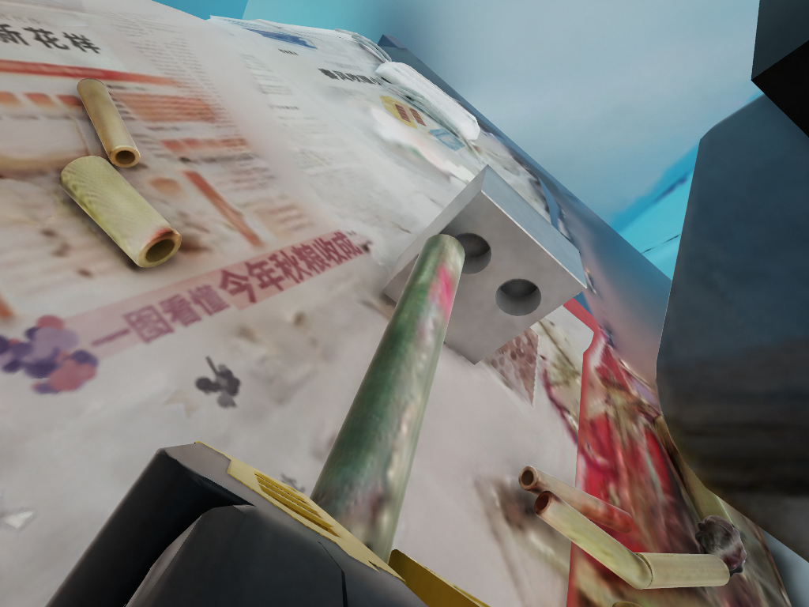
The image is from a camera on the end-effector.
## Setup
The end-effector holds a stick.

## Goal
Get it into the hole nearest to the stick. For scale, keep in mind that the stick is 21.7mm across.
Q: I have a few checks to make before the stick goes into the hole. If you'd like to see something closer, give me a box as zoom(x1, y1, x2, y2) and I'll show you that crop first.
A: zoom(350, 180, 530, 360)
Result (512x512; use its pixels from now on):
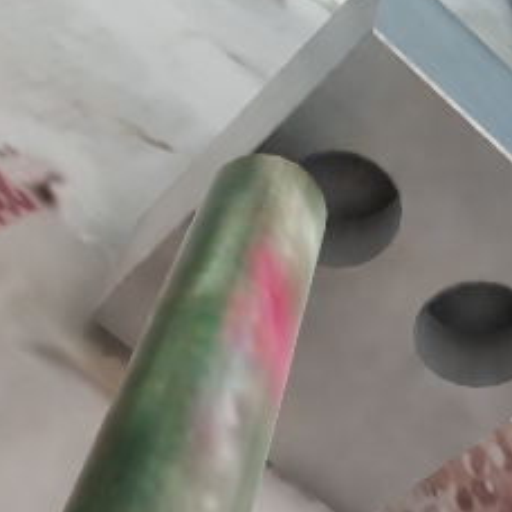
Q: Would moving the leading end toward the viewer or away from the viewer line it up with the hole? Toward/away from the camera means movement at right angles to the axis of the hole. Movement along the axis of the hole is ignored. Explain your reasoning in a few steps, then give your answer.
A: Leading end at [264, 210], hole at [335, 210]
Gap along the axis ≈ 9.1 mm
Pushed straight in, it lands at [272, 187]
Its miss has a component of 6.2 px toward the viewer
Scale that way ≈ 4.97 px/mm
Offset = 6.2 / 4.97 = 1.2 mm
=> Away
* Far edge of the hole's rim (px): [318, 265]
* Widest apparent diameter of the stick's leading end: 125 px
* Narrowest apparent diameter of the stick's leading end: 111 px
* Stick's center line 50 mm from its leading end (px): [209, 370]
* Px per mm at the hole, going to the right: 5.6
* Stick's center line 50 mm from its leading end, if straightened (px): [209, 374]
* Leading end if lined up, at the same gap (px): [329, 234]
